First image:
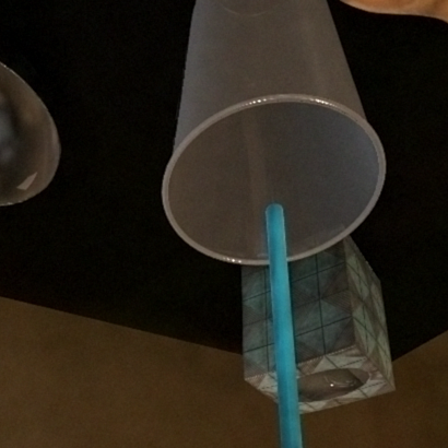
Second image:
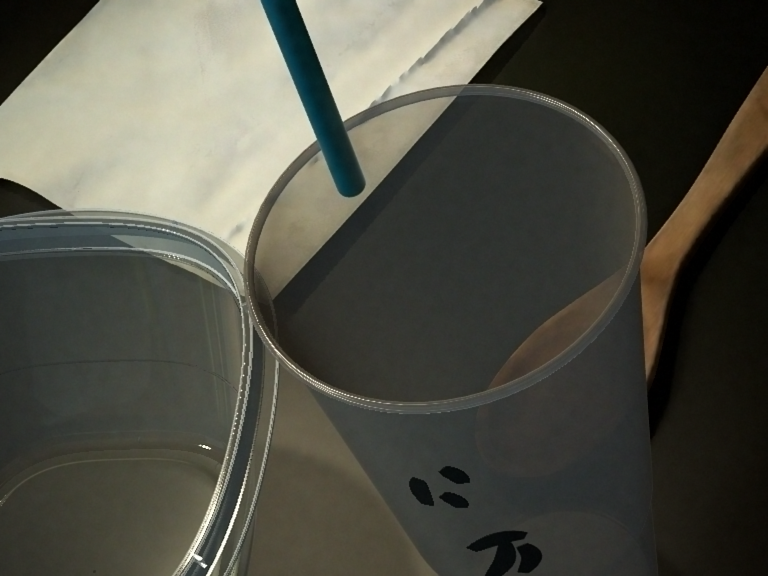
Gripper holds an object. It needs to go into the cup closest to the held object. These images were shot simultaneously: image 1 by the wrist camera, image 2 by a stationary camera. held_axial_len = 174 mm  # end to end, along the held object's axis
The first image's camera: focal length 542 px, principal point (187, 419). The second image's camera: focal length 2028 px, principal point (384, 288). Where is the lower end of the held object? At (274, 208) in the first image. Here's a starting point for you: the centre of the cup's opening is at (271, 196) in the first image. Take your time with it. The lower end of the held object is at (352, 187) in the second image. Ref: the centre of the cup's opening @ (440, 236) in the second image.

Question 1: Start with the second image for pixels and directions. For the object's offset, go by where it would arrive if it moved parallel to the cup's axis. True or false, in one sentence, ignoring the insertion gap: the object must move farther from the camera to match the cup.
False, it must not move farther from the camera.
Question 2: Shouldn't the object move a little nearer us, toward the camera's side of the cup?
Yes
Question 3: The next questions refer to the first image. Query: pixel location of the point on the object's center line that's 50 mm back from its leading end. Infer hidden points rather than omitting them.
(281, 313)
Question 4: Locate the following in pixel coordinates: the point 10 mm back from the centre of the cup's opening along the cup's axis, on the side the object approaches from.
(272, 214)
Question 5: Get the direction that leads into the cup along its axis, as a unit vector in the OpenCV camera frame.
[0.00, -0.93, 0.37]
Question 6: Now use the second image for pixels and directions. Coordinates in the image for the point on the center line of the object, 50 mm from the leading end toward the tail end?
(293, 38)
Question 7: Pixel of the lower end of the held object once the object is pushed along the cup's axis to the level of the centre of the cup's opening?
(374, 245)
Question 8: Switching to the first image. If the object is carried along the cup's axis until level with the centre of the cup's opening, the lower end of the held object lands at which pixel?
(271, 168)
